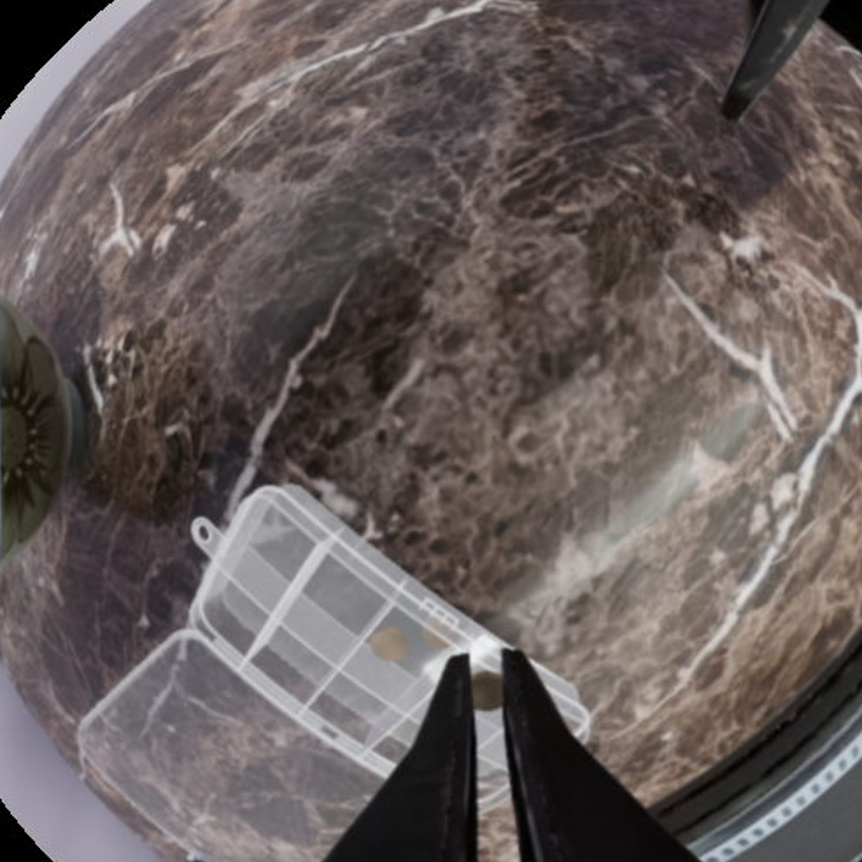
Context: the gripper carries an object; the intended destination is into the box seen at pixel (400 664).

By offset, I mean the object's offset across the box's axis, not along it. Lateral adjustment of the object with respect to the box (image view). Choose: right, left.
Left
